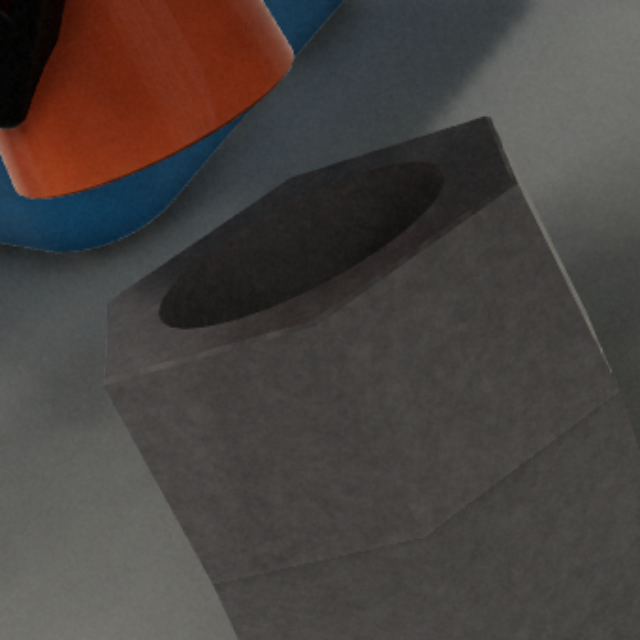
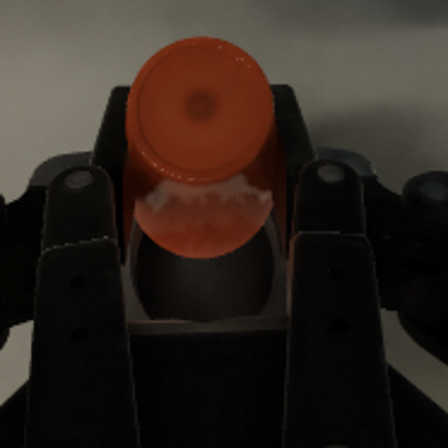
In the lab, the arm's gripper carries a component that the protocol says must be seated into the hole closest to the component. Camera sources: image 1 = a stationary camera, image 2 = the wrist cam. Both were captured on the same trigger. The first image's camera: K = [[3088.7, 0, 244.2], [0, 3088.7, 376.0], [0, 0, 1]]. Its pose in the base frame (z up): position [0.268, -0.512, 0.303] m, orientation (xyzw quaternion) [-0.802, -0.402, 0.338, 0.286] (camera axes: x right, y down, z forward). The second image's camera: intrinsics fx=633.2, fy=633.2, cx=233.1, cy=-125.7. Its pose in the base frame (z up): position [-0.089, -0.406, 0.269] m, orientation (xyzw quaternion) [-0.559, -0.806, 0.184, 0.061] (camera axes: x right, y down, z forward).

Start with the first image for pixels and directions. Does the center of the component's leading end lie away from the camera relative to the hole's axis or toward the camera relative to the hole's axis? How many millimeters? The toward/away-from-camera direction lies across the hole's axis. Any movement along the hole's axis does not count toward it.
12.1 mm away
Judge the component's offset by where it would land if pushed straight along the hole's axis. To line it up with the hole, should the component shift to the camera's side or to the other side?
the camera's side
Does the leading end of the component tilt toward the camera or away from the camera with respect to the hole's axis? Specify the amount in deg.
1.5° away
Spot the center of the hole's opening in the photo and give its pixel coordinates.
(300, 243)
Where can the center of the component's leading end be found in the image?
(154, 121)
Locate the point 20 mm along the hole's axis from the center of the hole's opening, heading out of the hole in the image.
(231, 110)
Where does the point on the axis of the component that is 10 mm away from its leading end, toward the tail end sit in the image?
(121, 55)
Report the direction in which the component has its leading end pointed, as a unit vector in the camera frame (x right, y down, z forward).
[0.43, 0.84, 0.32]
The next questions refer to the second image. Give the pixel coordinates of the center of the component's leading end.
(202, 170)
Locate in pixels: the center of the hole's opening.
(204, 251)
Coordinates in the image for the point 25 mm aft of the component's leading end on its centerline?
(201, 143)
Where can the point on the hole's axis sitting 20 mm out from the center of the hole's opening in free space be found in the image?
(204, 235)
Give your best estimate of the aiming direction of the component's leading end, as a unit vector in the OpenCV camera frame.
[-0.03, 0.63, 0.78]
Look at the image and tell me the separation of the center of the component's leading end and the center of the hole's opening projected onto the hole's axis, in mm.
20.8
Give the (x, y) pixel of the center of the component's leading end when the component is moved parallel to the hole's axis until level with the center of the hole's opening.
(203, 191)
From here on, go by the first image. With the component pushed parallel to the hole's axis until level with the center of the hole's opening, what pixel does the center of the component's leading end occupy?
(225, 255)
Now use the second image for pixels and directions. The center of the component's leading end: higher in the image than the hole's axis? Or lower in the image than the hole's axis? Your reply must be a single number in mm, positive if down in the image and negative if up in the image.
-15.4
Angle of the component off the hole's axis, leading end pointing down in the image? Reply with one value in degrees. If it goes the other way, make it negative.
-1.9
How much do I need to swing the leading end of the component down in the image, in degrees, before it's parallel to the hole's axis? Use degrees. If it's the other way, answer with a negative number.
1.9
